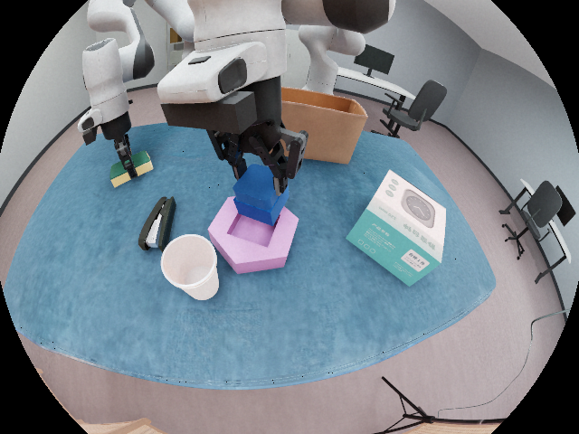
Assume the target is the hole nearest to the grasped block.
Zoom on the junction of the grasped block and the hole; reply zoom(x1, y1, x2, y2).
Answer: zoom(190, 160, 310, 280)
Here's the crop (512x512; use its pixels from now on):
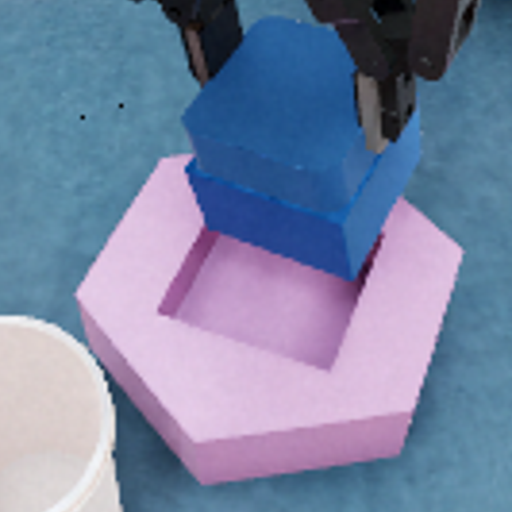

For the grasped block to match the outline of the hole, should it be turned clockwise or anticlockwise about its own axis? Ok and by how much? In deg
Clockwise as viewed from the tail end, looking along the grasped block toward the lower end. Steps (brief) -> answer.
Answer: Across its lower end, its midline runs from (245, 167) to (389, 215)
Matched to the hole, that would run from (241, 175) to (393, 207)
So it's rolled about 8° clockwise
So: anticlockwise, 8°

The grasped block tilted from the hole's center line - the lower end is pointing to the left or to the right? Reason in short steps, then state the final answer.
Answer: Lower end at (315, 190)
50 mm back along its center line: (297, 107)
If it were straight, that would be at (324, 97)
The difference has a component of 26.2 px to the left
At about 2.79 px/mm, that's 26.2 / 2.79 = 9.4 mm
Its tail end leans asin(9.4 / 50) = 11° that way, so its lower end points to the right
So: right

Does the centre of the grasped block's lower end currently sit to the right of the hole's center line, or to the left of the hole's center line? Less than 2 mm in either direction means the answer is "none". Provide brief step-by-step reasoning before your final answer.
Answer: Lower end at (315, 190), hole at (274, 271)
Gap along the axis ≈ 15.8 mm
Pushed straight in, it lands at (312, 216)
Its miss has a component of 35.0 px to the right
Scale that way ≈ 2.47 px/mm
Offset = 35.0 / 2.47 = 14.2 mm
So: right

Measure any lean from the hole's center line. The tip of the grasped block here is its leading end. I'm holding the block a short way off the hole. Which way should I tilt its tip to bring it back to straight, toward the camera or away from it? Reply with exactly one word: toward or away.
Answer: toward

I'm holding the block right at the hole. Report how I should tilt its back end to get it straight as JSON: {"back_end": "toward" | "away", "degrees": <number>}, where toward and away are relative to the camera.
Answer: {"back_end": "away", "degrees": 6}

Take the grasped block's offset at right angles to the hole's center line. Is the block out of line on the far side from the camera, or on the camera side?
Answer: On the far side from the camera, 29.6 mm.

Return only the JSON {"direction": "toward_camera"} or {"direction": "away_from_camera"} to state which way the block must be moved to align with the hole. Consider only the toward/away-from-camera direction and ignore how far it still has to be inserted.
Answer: {"direction": "toward_camera"}

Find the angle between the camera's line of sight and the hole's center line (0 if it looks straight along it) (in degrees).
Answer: 37°

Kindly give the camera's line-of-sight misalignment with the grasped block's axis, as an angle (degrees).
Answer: 38°

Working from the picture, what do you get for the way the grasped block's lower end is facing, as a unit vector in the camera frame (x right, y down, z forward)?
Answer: [0.03, 0.55, 0.84]
